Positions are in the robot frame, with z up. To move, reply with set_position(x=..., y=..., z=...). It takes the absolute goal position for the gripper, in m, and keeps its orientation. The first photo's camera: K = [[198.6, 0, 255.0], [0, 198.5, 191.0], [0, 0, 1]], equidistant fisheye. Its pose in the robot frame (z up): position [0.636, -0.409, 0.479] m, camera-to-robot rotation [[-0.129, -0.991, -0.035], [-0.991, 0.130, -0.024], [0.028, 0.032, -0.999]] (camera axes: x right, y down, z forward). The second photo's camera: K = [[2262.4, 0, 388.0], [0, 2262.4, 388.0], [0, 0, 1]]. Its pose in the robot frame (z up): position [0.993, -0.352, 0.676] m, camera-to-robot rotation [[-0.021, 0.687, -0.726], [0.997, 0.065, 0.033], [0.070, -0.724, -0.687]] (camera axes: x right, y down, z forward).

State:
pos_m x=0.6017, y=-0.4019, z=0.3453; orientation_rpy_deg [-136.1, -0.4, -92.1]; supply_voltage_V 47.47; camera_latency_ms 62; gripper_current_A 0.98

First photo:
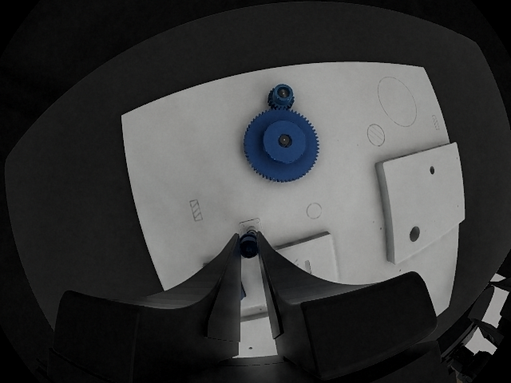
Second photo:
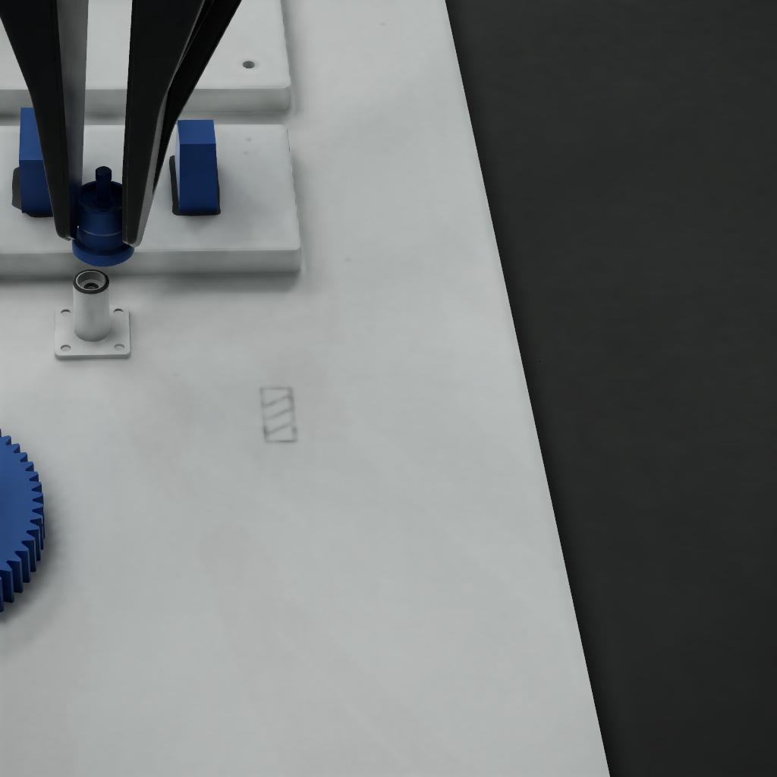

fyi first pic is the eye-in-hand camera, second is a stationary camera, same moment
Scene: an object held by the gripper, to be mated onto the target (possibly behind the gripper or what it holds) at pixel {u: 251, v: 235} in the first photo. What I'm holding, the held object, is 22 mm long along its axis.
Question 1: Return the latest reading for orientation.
[-136.1, -0.4, -92.1]
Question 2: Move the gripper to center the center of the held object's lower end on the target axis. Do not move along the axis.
set_position(x=0.6048, y=-0.4045, z=0.3453)
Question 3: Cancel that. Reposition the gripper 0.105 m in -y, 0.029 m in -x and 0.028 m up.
set_position(x=0.5727, y=-0.5069, z=0.3733)
